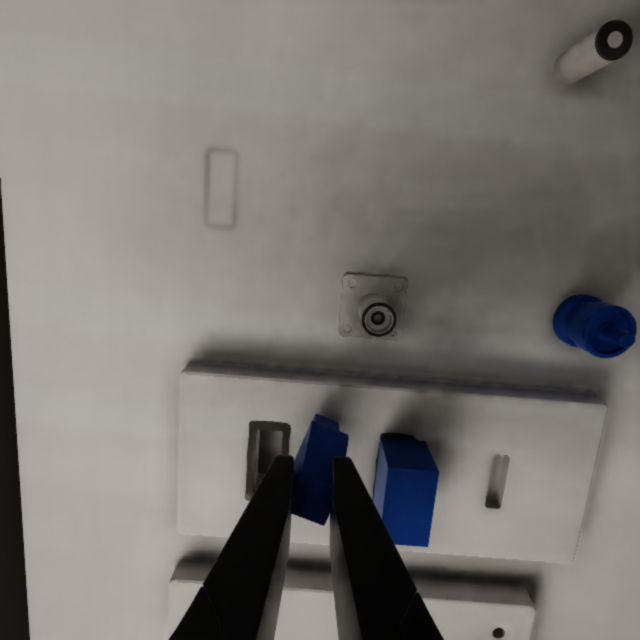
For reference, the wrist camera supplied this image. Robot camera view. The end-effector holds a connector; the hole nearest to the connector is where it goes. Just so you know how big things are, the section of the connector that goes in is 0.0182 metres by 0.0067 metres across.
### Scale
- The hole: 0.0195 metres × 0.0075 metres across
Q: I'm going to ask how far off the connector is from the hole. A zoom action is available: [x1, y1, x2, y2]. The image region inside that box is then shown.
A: [210, 350, 420, 560]
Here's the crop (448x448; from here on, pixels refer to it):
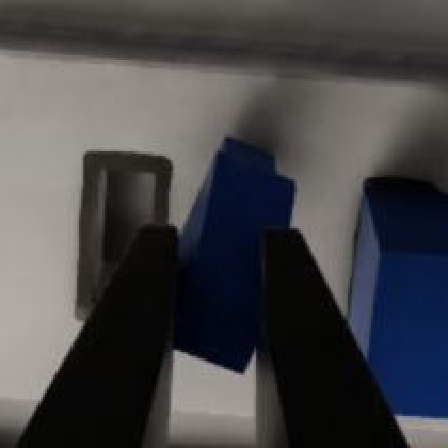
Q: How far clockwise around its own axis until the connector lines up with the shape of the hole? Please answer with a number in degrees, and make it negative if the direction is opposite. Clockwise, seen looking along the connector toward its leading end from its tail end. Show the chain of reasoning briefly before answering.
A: Across its leading end, its midline runs from (197, 198) to (246, 217)
Matched to the hole, that would run from (195, 206) to (248, 210)
So it's rolled about 18° clockwise
So: -18
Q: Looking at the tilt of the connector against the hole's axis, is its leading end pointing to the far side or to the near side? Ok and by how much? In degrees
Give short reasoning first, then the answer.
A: If it were straight, the connector would be seen about 28° from end-on
It's seen about 25° from end-on
Its tail end leans 28 - 25 = 3° to the near side, so its leading end points to the far side
So: Far side, 3 degrees
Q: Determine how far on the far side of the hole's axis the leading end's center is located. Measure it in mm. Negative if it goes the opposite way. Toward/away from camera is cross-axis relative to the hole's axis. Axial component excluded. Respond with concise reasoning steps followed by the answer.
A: Leading end at (222, 208), hole at (122, 239)
Gap along the axis ≈ 3.2 mm
Pushed straight in, it lands at (222, 196)
Its miss has a component of 56.0 px to the near side
Scale that way ≈ 7.05 px/mm
Offset = 56.0 / 7.05 = 7.9 mm
So: -7.9
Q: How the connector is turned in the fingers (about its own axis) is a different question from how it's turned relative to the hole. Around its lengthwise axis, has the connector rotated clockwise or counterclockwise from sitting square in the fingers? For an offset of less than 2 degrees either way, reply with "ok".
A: Clockwise
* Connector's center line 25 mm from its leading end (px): (219, 315)
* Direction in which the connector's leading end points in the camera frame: [0.00, -0.17, 0.99]
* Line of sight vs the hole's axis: 30 degrees
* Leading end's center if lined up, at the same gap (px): (120, 252)
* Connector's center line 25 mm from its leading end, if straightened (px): (217, 325)
